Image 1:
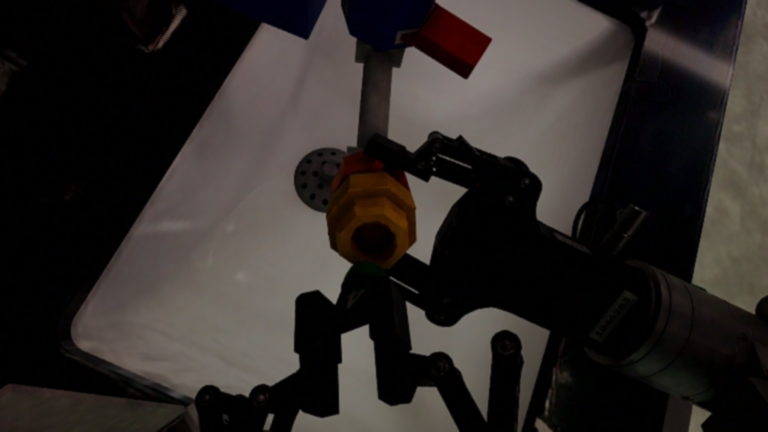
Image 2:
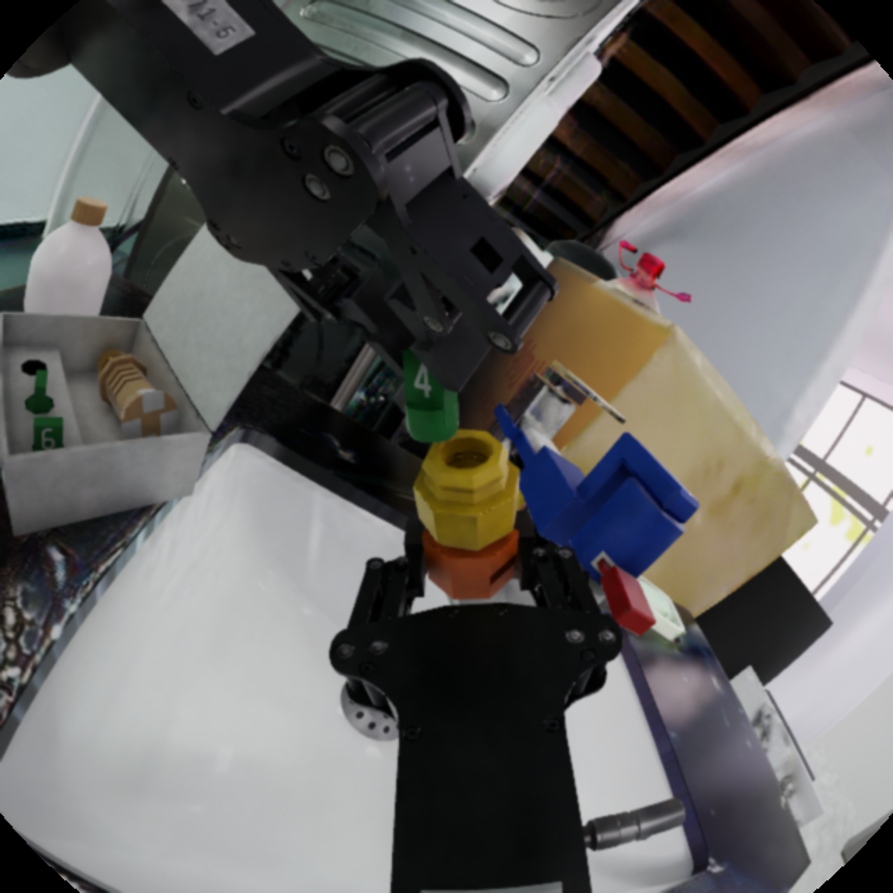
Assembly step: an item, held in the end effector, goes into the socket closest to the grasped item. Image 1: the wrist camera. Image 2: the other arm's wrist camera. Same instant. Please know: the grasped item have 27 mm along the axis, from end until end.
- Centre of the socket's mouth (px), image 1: (372, 243)
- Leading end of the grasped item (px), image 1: (367, 278)
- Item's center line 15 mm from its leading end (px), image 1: (361, 299)
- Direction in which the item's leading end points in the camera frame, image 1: [0.11, -0.33, 0.94]
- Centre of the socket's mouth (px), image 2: (465, 450)
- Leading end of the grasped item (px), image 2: (433, 433)
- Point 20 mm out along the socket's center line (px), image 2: (461, 399)
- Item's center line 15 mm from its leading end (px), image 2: (430, 389)
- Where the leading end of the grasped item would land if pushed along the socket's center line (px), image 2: (436, 456)
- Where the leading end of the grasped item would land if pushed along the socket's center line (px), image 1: (367, 265)

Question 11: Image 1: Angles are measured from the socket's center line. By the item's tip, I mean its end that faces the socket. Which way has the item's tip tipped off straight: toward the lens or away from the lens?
Away from the lens, by 7°.

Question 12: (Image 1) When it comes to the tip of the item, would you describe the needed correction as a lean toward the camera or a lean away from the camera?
Toward

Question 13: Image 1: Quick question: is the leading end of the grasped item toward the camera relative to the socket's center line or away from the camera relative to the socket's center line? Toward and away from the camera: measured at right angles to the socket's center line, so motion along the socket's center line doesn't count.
Away

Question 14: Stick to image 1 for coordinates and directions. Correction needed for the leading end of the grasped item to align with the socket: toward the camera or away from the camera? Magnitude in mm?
Toward, 9.7 mm

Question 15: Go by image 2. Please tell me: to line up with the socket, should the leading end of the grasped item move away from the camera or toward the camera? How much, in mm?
Away, 1.8 mm
